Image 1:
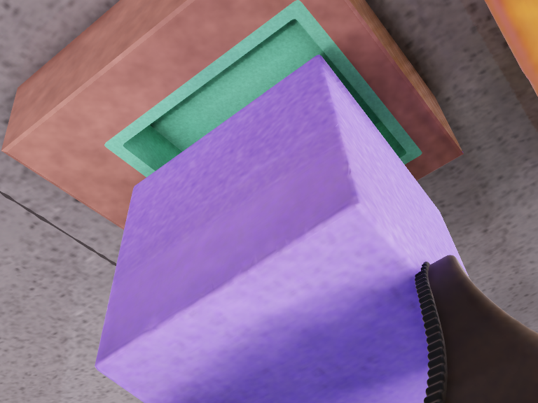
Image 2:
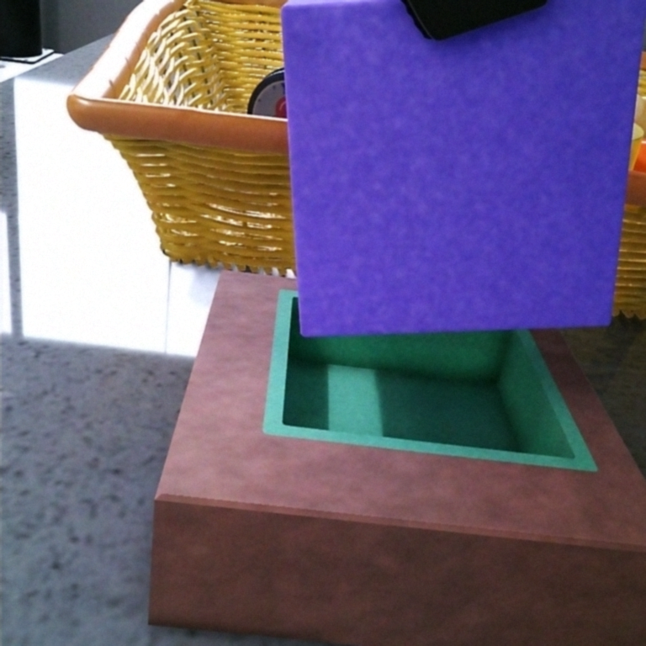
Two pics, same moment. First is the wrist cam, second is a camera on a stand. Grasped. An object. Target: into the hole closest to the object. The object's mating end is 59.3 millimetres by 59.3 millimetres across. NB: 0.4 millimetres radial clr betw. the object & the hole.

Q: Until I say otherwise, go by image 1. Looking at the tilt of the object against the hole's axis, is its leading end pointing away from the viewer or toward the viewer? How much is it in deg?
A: Away, 10.6°
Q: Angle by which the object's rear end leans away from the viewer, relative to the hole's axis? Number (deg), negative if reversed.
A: -10.6
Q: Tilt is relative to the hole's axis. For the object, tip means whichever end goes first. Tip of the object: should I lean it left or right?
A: Left.
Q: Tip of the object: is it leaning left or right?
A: Right.
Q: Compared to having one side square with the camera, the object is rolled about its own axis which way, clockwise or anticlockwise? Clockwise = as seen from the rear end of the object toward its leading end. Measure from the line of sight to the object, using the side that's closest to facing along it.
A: Anticlockwise
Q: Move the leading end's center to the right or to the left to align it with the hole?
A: Left
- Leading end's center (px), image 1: [291, 199]
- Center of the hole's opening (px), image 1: [270, 149]
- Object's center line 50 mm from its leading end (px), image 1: [310, 341]
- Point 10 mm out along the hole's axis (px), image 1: [275, 172]
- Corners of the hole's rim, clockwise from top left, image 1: [121, 145], [294, 17], [408, 152], [253, 245]
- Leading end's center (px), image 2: [436, 278]
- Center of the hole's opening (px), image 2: [415, 366]
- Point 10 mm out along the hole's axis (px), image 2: [423, 329]
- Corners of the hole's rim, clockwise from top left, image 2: [292, 296], [513, 323], [576, 459], [281, 425]
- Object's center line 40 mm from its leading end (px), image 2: [438, 94]
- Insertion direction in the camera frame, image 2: [-0.13, 0.88, 0.45]
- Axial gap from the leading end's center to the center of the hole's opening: 21.7 mm
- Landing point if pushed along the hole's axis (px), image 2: [418, 361]
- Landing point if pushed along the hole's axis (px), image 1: [280, 146]
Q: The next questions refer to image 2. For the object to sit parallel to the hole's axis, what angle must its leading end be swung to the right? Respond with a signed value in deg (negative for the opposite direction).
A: -10.9
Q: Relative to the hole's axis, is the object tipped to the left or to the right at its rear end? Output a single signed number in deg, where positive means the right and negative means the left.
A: -10.9
